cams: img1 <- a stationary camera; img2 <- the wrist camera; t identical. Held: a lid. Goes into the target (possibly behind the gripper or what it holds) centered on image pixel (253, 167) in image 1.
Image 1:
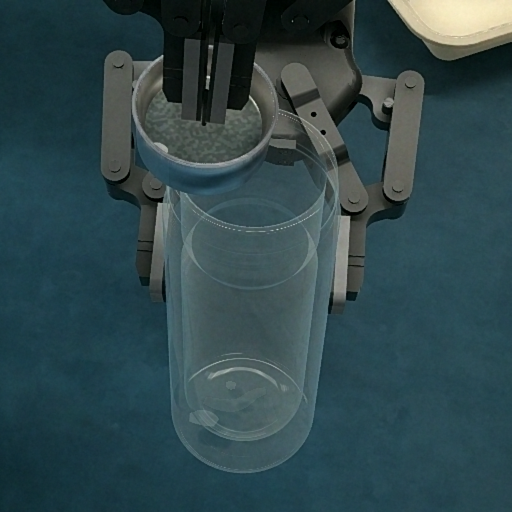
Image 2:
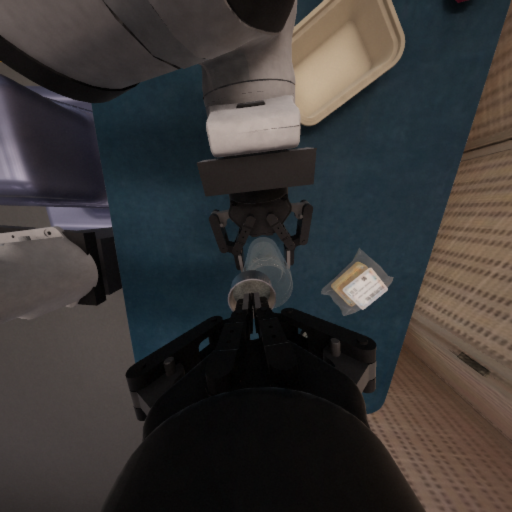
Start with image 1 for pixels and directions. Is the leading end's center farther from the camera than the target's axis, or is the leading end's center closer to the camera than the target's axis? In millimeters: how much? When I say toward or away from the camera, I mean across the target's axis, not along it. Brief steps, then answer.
Image 1: leading end at [202, 138], target at [253, 167]
Image 2: leading end at [251, 288], target at [267, 287]
Let g be the gap along the axis, d the offset away from image 1's camera, and s the offset to the right in image 1
s ≈ -18.5 mm
In image 1 it looks 9.5 mm out along the axis: 0.65 g + 0.76 d + 0.02 s = 9.5
In image 2 it looks -0.9 mm out along the axis: 0.43 g - 0.9 d - 0.03 s = -0.9
Solving: g = 8.5 mm, d = 5.7 mm
Final answer: Farther, 5.7 mm

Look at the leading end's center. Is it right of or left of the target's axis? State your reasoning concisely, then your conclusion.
Leading end at [202, 138], target at [253, 167]
Gap along the axis ≈ 8.7 mm
Pushed straight in, it lands at [202, 154]
Its miss has a component of 51.0 px left
Scale that way ≈ 2.75 px/mm
Offset = 51.0 / 2.75 = 18.5 mm
Final answer: Left

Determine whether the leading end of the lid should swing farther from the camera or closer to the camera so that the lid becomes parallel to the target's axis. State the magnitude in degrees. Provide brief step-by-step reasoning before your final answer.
Leading end at [202, 138]
30 mm back along its center line: [206, 90]
If it were straight, that would be at [202, 79]
The difference has a component of 10.0 px closer to the camera
At about 2.13 px/mm, that's 10.0 / 2.13 = 4.7 mm
Its back end leans asin(4.7 / 30) = 9° that way, so its leading end points farther from the camera
Final answer: Closer, 9°

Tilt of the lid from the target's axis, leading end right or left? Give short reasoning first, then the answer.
Leading end at [202, 138]
30 mm back along its center line: [206, 90]
If it were straight, that would be at [202, 79]
The difference has a component of 4.5 px right
At about 2.94 px/mm, that's 4.5 / 2.94 = 1.5 mm
Its back end leans asin(1.5 / 30) = 3° that way, so its leading end points left
Final answer: Left
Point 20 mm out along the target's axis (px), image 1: [255, 130]
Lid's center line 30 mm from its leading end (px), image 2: [252, 305]
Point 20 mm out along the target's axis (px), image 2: [268, 294]
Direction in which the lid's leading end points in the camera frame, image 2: [-0.06, -0.39, 0.92]
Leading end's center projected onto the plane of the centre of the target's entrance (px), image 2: [251, 285]

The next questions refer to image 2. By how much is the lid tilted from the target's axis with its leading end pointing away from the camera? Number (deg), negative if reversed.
-9

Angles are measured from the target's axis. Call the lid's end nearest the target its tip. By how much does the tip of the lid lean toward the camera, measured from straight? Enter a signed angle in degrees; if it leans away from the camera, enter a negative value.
9°
